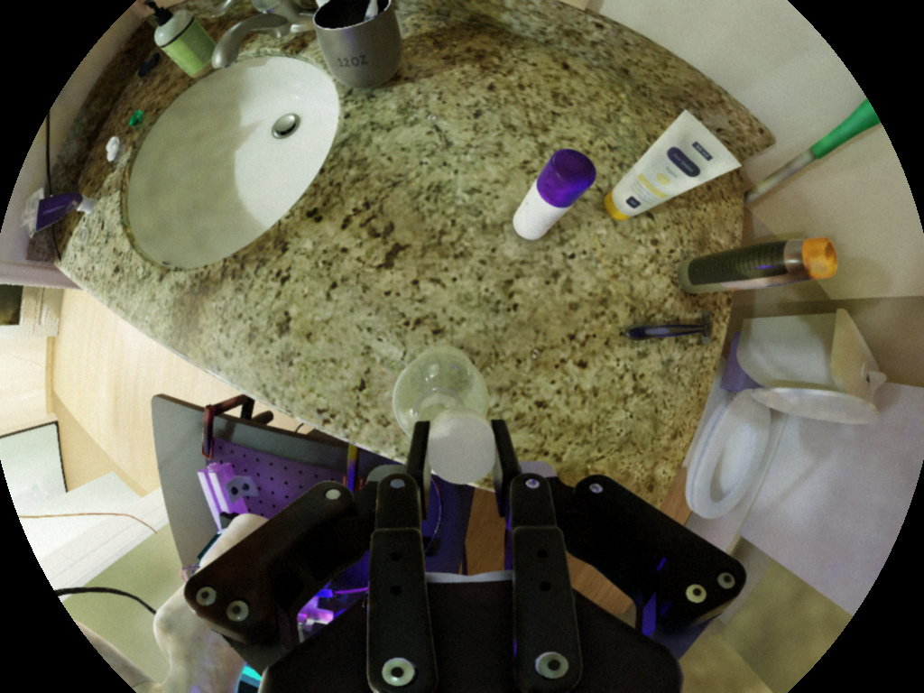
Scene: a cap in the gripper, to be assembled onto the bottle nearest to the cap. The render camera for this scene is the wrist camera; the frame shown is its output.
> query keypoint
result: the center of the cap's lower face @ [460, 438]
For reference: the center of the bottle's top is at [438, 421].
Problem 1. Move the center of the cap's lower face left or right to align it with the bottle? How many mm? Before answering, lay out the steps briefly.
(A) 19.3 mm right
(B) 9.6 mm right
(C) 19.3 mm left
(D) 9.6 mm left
Leading end at [460, 438], bottle at [438, 421]
Gap along the axis ≈ 17.9 mm
Pushed straight on, it lands at [458, 426]
Its miss has a component of 20.0 px right
Scale that way ≈ 2.09 px/mm
Offset = 20.0 / 2.09 = 9.6 mm
So: D
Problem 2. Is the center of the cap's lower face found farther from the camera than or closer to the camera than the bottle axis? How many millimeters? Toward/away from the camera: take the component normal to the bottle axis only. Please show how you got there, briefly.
Leading end at [460, 438], bottle at [438, 421]
Gap along the axis ≈ 17.9 mm
Pushed straight on, it lands at [458, 426]
Its miss has a component of 4.7 px farther from the camera
Scale that way ≈ 1.99 px/mm
Offset = 4.7 / 1.99 = 2.4 mm
So: 2.4 mm farther
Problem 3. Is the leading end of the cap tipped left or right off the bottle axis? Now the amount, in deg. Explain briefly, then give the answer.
Leading end at [460, 438]
10 mm back along its center line: [461, 445]
If it were straight, that would be at [461, 446]
The difference has a component of 0.1 px right
At about 2.52 px/mm, that's 0.1 / 2.52 = 0.0 mm
Its rear end leans asin(0.0 / 10) = 0° that way
So: 0 deg
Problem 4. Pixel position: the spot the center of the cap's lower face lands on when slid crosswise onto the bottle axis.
[437, 433]
